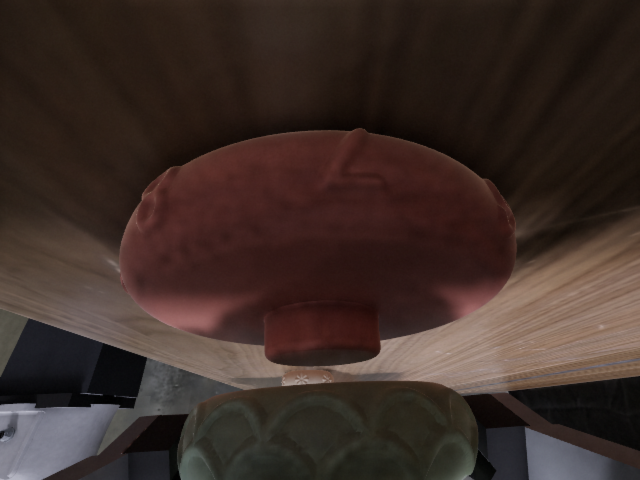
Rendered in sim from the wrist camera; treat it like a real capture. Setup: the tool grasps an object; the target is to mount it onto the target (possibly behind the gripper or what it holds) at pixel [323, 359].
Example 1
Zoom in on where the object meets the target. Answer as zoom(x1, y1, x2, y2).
zoom(140, 110, 510, 480)
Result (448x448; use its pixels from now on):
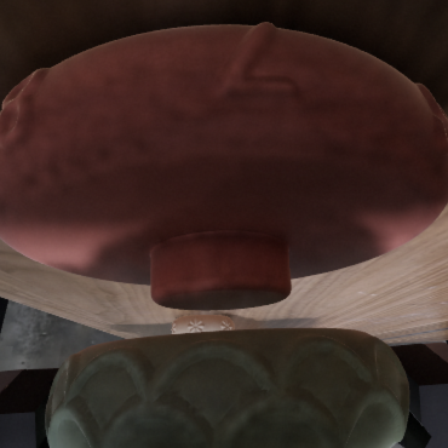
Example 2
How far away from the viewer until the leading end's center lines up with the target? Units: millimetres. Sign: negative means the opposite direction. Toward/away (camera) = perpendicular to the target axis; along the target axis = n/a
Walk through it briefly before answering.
Leading end at (225, 342), target at (221, 301)
Gap along the axis ≈ 5.7 mm
Pushed straight on, it lands at (224, 313)
Its miss has a component of 11.8 px away from the viewer
Scale that way ≈ 0.71 px/mm
Offset = 11.8 / 0.71 = 16.6 mm
So: -16.6
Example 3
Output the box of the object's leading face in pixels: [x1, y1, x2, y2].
[73, 324, 376, 352]
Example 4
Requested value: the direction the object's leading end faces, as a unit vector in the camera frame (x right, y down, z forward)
[-0.05, -0.85, 0.52]
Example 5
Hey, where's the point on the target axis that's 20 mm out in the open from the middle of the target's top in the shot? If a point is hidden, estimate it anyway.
(227, 440)
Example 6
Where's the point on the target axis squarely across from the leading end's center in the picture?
(223, 336)
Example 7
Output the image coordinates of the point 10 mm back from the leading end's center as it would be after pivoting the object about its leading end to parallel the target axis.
(228, 398)
